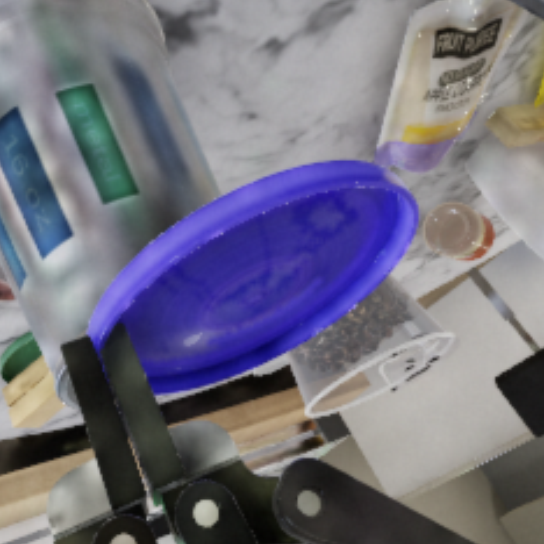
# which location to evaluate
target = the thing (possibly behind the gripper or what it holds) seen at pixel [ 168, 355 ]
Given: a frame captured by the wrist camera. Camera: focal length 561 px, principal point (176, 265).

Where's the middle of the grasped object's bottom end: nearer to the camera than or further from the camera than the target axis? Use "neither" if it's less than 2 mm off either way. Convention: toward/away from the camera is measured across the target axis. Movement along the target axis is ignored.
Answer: nearer

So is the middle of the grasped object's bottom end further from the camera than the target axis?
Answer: no

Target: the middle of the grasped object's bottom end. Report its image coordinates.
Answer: (249, 286)

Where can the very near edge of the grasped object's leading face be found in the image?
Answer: (223, 191)

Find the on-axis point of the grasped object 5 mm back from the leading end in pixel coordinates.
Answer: (258, 302)

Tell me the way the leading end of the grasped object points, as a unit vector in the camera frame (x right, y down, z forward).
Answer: [-0.39, -0.78, 0.49]

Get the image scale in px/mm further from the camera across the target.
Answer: 1.3

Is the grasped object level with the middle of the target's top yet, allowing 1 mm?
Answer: yes

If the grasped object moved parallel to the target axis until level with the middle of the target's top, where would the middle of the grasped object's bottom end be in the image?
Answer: (247, 284)

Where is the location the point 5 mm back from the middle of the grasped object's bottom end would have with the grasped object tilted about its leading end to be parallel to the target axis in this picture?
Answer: (258, 302)

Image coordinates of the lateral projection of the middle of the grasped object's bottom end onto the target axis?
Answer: (169, 358)

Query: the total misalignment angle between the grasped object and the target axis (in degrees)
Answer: 0.3 degrees
